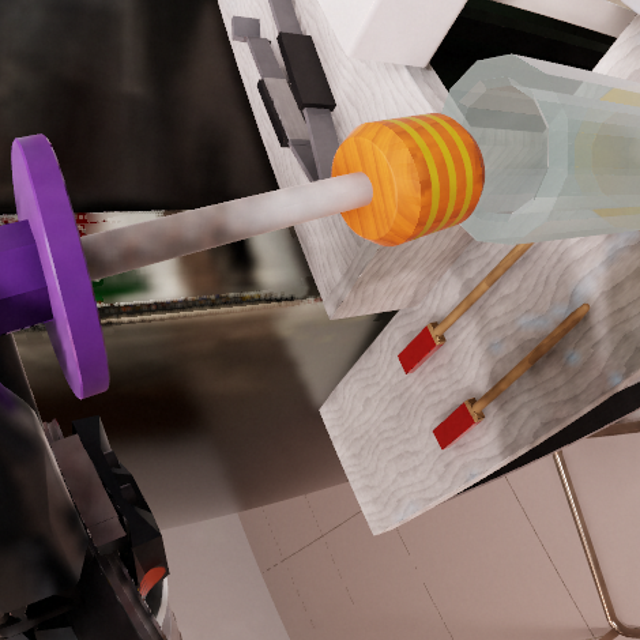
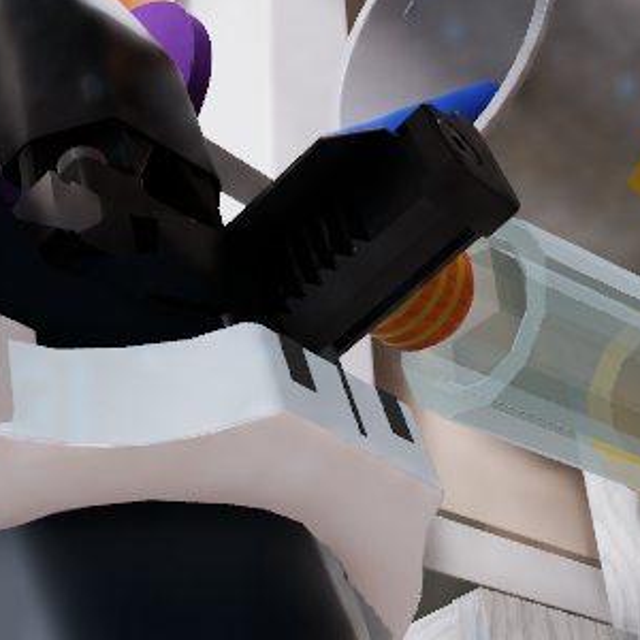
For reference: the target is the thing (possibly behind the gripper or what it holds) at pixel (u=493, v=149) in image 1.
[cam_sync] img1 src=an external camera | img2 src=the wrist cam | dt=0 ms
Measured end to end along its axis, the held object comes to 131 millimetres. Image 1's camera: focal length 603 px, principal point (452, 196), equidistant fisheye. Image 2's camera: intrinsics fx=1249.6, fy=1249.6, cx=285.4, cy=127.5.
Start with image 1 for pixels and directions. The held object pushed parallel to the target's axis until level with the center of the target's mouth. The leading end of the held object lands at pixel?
(492, 168)

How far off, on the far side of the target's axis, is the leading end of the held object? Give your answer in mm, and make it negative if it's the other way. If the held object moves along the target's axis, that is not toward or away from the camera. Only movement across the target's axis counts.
0

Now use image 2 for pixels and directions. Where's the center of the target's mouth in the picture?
(469, 313)

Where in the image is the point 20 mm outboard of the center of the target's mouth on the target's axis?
(399, 283)

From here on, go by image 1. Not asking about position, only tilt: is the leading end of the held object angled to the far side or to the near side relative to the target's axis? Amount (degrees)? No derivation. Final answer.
far side, 6°

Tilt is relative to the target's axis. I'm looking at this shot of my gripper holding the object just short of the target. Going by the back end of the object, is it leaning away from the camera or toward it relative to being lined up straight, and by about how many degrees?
Toward the camera, 6°

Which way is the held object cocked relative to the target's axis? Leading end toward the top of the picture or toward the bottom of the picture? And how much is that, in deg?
up, 10°

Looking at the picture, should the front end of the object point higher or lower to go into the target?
lower

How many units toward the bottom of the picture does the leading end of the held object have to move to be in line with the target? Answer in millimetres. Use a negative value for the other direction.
-5

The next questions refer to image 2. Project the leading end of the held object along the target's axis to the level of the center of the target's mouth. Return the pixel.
(480, 320)

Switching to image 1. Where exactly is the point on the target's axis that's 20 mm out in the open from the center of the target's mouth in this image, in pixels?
(429, 146)

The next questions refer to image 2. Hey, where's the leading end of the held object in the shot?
(433, 299)

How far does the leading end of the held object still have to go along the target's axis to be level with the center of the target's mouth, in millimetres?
14 mm

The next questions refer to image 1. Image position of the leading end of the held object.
(450, 167)

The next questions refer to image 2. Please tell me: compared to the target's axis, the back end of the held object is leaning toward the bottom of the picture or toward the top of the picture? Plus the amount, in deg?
up, 6°

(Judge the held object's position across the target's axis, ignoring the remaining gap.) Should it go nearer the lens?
No

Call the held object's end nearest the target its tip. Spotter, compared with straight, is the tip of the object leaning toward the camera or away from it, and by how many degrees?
Away from the camera, 10°

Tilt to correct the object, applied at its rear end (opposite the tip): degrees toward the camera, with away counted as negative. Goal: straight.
-10°
